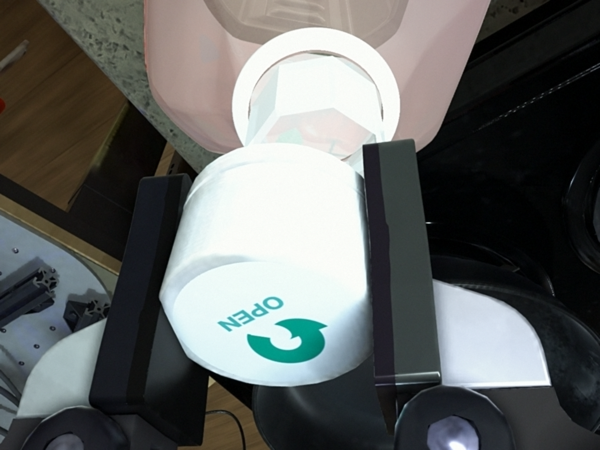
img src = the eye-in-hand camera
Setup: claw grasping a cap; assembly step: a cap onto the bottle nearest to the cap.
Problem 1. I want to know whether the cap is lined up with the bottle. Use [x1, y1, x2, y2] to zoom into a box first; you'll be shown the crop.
[150, 20, 510, 380]
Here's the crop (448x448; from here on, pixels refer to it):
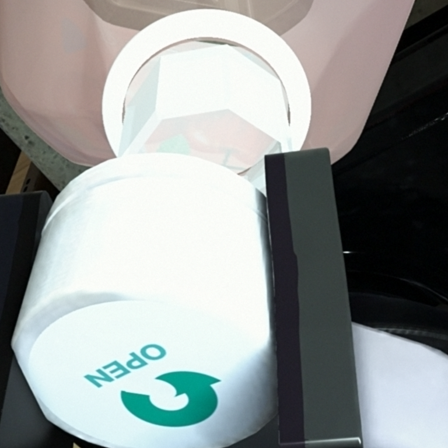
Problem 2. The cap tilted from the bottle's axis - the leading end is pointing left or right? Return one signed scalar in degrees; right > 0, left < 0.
+2
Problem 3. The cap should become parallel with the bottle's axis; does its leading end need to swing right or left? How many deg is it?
Left, 2°
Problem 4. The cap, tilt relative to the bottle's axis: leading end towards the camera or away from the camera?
Towards
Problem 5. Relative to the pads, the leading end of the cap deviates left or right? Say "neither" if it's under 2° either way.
neither
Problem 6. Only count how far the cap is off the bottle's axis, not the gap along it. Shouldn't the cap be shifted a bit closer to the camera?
Yes
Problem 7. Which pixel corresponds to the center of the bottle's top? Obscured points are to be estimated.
[208, 181]
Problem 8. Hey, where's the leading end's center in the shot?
[166, 250]
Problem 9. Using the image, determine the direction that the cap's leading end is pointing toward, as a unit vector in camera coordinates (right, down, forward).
[0.05, -0.67, 0.74]
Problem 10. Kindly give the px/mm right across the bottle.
7.4
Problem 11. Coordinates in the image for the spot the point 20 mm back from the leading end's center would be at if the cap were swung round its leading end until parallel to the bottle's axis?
[158, 362]
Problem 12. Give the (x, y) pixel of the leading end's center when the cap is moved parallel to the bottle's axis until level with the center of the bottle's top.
[169, 209]
